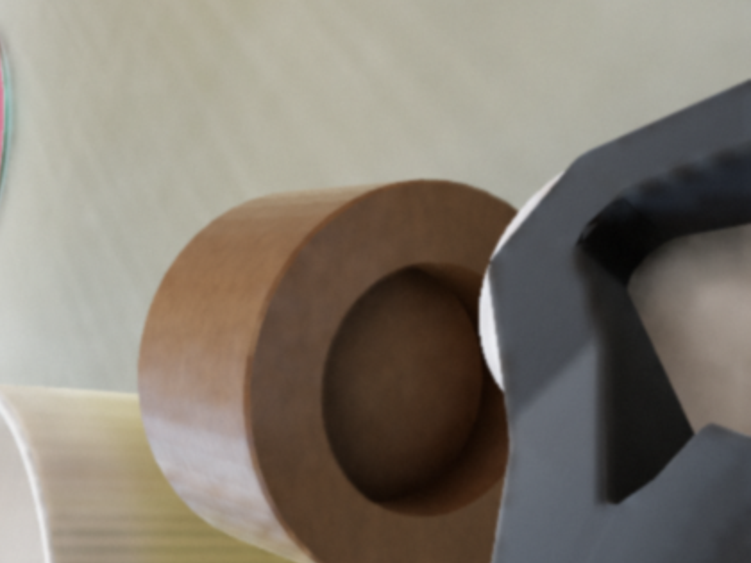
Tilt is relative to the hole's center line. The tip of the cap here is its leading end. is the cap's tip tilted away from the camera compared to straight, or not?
yes

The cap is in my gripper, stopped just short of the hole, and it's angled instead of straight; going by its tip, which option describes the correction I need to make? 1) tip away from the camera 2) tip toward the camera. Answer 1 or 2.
2

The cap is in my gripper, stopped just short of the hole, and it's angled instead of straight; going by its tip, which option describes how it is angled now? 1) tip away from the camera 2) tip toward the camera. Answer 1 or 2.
1

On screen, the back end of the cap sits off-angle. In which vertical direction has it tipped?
Down

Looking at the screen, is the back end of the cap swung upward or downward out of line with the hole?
downward

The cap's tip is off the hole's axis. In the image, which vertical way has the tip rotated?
Up

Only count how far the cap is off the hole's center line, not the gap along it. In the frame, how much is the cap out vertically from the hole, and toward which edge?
12.4 mm, toward the top edge

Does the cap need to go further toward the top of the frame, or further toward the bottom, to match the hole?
Further toward the bottom

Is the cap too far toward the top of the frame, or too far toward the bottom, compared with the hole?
Too far toward the top

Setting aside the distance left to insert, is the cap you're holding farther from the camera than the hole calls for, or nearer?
Nearer

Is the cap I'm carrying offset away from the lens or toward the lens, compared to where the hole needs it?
It's offset toward the lens.
